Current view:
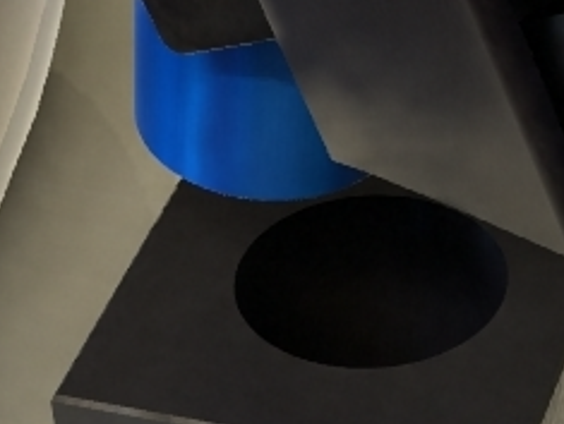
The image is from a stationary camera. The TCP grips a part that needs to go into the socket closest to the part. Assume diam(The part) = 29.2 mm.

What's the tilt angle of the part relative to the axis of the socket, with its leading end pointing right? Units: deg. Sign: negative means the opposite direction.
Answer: -5.6
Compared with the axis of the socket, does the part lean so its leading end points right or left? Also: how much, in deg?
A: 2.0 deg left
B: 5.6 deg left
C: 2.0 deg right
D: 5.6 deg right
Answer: B
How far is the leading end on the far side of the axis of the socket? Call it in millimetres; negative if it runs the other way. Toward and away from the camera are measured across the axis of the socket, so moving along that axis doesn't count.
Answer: 2.7
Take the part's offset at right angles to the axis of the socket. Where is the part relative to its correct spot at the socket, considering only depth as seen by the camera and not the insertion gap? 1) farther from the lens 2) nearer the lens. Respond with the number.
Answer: 1
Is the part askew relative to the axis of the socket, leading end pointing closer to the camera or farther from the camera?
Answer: farther
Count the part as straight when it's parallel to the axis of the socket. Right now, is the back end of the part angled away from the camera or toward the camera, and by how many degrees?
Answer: Toward the camera, 2.4 degrees
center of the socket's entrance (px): [370, 279]
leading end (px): [269, 117]
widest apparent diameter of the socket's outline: 274 px
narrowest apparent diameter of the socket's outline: 172 px
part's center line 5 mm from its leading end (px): [270, 80]
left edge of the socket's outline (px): [233, 288]
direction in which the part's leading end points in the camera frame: [-0.04, 0.70, 0.72]
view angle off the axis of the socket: 50.8 deg
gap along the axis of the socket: 21.2 mm
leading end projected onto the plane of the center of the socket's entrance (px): [281, 269]
